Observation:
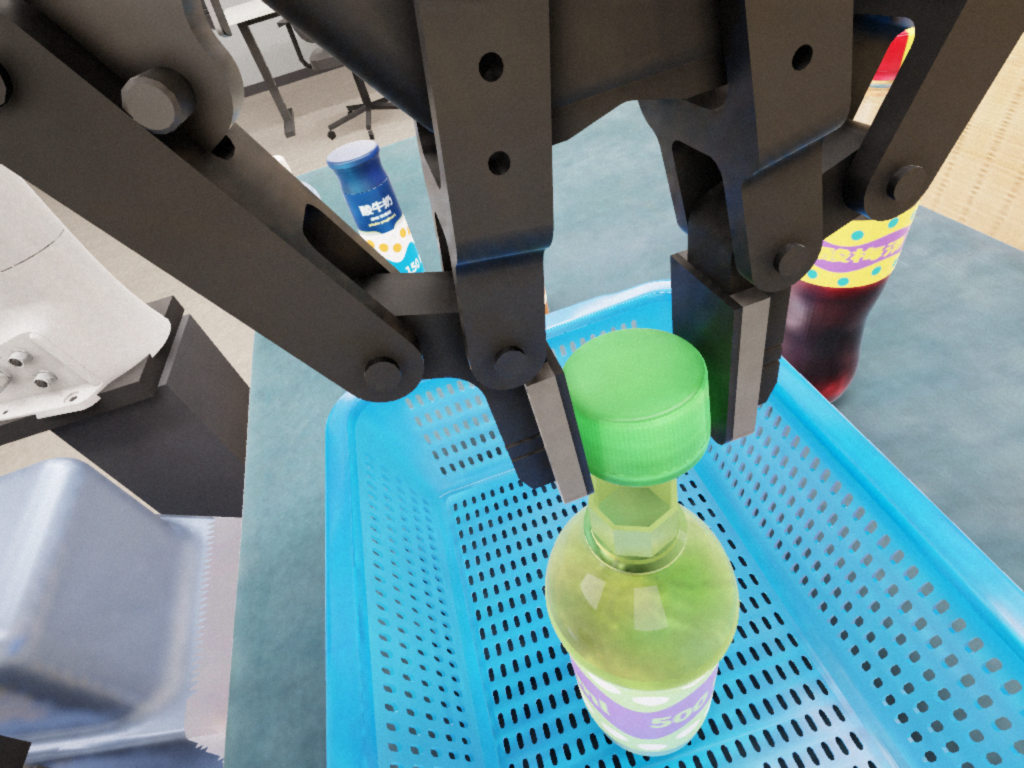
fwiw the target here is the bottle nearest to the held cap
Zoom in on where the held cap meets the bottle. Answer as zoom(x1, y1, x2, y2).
zoom(500, 330, 790, 620)
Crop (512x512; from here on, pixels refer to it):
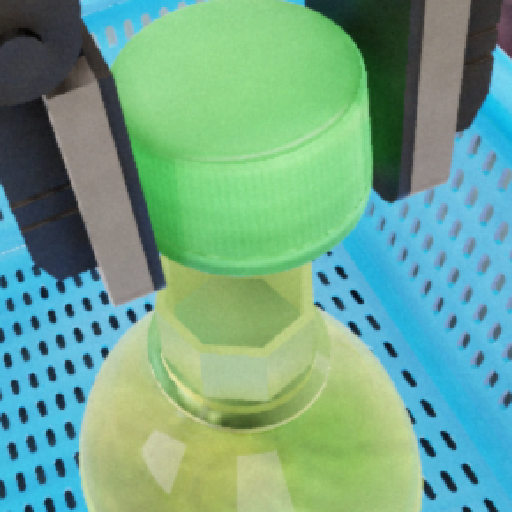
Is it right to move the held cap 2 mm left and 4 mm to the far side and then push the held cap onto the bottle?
No. Swing the held cap's top 3° right and 3° to the near side, pivoting on its bottom. Then make that move, and slide it straight on.
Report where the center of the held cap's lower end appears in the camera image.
(241, 177)
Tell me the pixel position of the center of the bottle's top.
(233, 285)
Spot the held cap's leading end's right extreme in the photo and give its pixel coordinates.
(370, 170)
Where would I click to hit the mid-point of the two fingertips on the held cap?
(240, 161)
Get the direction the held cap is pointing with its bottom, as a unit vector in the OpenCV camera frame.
[0.23, 0.72, 0.65]
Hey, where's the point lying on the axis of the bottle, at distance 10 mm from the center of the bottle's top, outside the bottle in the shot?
(231, 248)
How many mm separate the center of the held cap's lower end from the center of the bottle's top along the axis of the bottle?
32 mm
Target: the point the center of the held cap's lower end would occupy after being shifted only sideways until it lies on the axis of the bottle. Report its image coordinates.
(226, 152)
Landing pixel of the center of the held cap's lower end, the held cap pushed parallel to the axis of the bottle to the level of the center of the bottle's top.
(246, 309)
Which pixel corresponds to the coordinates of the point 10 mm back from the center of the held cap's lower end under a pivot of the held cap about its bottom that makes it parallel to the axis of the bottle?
(239, 125)
